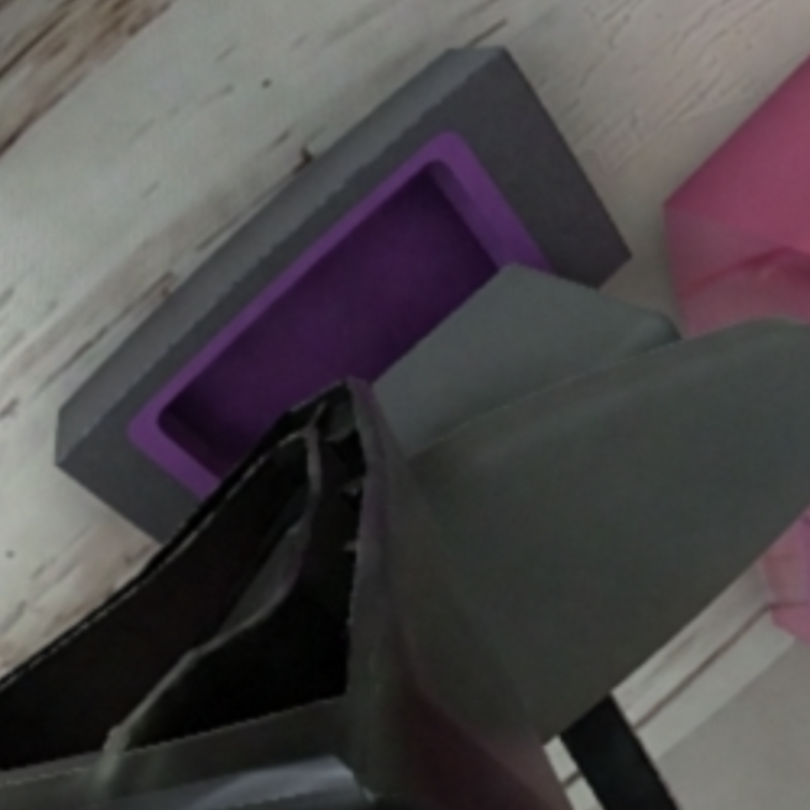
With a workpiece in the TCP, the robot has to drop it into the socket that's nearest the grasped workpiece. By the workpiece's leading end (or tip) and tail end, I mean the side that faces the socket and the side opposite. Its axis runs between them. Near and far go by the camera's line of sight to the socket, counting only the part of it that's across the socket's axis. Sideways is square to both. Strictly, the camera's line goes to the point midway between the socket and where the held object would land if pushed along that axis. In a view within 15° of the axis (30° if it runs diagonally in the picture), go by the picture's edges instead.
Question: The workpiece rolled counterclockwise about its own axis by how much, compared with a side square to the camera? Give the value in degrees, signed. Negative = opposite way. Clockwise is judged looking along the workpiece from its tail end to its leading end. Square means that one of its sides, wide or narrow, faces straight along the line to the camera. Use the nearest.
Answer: -3
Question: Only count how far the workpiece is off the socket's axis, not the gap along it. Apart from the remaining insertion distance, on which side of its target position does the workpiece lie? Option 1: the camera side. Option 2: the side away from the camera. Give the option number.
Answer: 2
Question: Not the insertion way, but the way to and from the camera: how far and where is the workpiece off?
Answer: 21.6 mm too far from the camera
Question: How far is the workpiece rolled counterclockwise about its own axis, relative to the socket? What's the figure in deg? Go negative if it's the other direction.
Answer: -2
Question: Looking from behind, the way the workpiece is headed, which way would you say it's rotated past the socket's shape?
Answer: Clockwise.
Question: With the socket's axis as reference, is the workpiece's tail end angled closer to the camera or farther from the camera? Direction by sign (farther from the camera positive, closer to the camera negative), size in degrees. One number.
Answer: -7
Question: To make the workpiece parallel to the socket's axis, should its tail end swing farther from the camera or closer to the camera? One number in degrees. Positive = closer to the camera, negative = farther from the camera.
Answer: -7
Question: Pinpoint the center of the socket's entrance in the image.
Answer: (355, 352)
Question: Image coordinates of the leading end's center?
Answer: (430, 433)
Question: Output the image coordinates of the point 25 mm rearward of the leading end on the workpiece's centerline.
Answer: (478, 483)
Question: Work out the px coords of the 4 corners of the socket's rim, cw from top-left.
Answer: (149, 421), (438, 152), (539, 294), (283, 531)
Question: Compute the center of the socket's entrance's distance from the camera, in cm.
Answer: 14.6 cm
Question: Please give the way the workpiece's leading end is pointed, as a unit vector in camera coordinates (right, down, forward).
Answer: [-0.31, -0.32, 0.90]
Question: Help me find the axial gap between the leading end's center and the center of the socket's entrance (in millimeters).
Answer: 6.7
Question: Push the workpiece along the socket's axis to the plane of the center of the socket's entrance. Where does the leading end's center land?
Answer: (418, 419)
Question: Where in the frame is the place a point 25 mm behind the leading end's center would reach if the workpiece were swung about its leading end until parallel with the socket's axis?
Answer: (487, 494)
